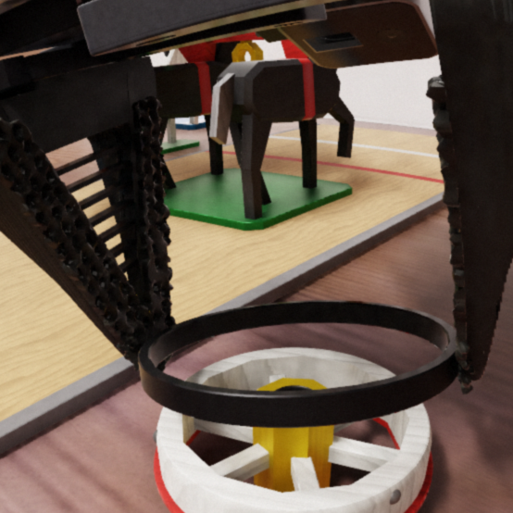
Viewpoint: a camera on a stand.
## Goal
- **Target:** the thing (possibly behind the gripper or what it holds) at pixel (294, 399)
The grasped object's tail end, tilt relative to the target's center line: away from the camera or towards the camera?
away

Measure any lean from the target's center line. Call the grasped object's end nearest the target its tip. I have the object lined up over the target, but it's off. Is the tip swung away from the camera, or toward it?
Toward the camera.

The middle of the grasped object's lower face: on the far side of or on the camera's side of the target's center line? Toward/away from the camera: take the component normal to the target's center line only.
far side

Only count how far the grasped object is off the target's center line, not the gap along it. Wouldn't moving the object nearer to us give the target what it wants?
Yes

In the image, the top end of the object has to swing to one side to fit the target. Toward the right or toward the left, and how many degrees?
Toward the right, 3°

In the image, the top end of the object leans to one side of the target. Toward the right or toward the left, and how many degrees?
Toward the left, 3°
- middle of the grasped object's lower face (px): (299, 361)
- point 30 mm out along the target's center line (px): (294, 279)
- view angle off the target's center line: 56°
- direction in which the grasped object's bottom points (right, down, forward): [0.12, 0.95, 0.30]
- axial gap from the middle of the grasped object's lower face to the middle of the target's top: 9 mm
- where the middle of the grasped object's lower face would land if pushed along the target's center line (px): (299, 395)
